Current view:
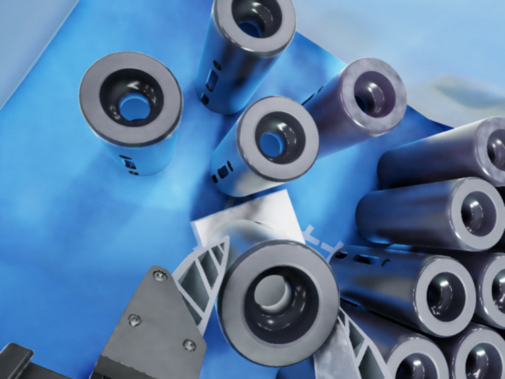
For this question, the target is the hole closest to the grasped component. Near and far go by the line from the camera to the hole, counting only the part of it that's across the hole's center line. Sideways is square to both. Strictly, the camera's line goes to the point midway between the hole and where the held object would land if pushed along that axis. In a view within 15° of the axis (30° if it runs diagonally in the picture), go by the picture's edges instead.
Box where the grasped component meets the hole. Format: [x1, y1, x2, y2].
[120, 139, 360, 379]
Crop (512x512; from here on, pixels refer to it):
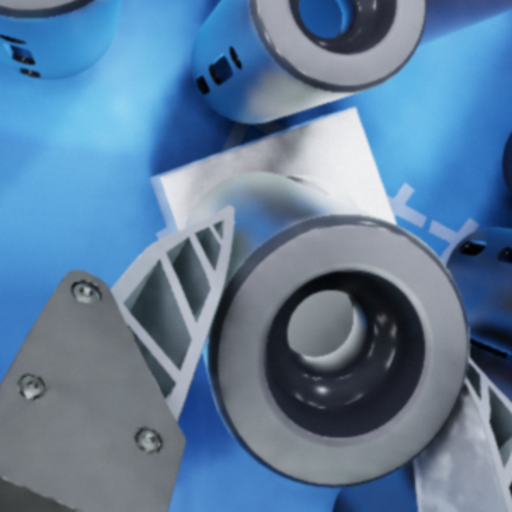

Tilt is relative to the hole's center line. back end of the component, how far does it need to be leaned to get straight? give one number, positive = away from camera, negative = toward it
+2.8°

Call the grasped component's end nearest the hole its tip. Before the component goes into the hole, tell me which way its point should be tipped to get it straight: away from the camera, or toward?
Toward

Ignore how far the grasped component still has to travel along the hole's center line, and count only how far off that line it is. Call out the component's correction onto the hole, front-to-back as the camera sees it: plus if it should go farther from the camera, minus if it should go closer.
+18.7 mm

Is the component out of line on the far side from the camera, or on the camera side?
On the camera side, 18.7 mm.

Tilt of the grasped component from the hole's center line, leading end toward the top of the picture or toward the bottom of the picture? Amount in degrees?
6.4 degrees up

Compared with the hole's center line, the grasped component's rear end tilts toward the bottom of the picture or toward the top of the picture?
down
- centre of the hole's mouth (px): (301, 252)
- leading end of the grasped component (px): (256, 246)
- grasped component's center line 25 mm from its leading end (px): (269, 261)
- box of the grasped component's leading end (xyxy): [180, 171, 329, 322]
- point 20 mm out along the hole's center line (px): (319, 258)
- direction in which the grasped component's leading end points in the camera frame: [-0.19, 0.01, 0.98]
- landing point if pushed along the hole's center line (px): (251, 244)
